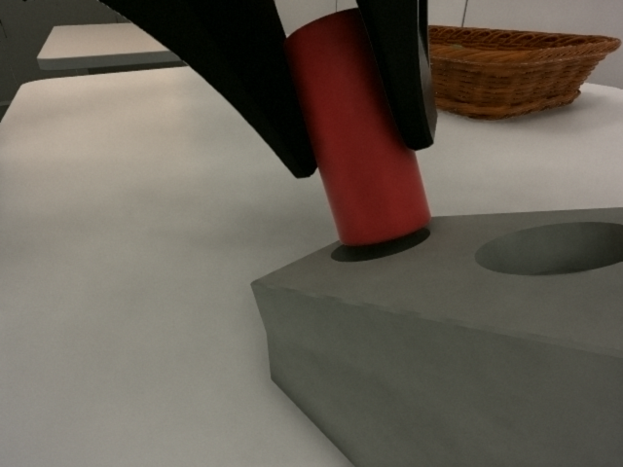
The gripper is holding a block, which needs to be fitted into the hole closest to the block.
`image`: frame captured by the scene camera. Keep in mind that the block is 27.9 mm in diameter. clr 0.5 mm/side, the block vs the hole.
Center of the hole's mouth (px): (379, 243)
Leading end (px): (384, 229)
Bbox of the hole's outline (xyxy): [330, 226, 430, 262]
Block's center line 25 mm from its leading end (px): (362, 148)
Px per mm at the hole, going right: 3.5
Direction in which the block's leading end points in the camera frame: [0.29, 0.94, 0.19]
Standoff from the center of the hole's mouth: 2.0 mm
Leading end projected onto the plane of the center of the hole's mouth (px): (386, 236)

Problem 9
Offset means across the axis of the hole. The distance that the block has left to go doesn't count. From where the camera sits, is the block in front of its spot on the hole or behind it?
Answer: behind

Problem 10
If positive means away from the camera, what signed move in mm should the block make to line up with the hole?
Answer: -6.1 mm

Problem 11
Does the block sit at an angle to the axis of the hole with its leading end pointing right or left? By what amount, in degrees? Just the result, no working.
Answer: 0.8° right
